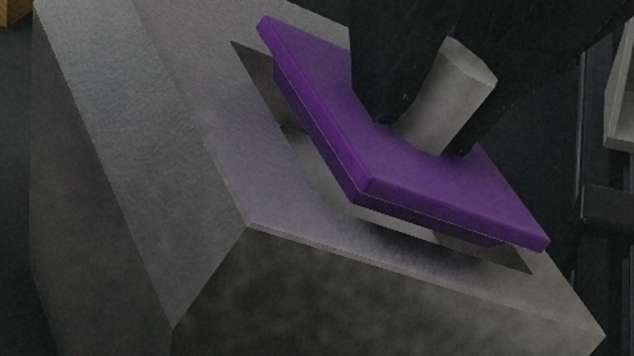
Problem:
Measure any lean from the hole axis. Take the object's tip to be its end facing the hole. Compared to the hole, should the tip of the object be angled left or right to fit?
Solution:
Right.

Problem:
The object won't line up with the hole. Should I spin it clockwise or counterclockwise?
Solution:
Spin it 3° clockwise.

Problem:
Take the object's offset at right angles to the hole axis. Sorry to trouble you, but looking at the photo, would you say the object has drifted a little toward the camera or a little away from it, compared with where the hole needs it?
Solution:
toward

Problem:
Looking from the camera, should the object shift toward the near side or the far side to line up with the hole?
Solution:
Far side
